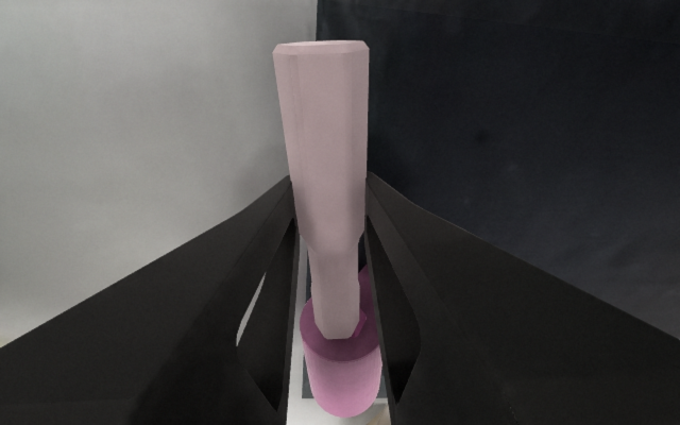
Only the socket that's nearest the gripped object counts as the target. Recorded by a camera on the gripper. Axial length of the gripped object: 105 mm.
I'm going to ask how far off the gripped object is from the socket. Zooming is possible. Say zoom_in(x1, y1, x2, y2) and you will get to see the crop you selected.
zoom_in(230, 180, 470, 420)
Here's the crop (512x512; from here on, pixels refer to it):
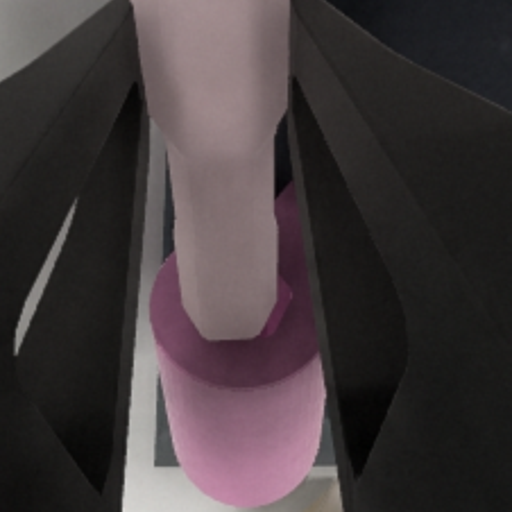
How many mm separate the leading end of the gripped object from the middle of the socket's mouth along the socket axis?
2.2 mm
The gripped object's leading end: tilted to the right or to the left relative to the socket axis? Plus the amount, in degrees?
0 degrees
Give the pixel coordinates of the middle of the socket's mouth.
(241, 295)
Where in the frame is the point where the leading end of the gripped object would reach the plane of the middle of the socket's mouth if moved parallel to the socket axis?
(230, 309)
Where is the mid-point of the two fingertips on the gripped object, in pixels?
(214, 20)
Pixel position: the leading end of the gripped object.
(229, 303)
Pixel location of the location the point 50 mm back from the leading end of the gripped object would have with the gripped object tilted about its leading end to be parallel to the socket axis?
(220, 115)
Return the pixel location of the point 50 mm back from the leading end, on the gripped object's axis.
(218, 109)
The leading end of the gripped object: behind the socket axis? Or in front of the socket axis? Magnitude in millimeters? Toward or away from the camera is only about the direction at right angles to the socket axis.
in front, 3.2 mm
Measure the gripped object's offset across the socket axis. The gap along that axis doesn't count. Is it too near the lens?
Yes
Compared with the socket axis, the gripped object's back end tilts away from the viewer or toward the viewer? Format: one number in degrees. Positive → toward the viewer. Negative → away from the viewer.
-2
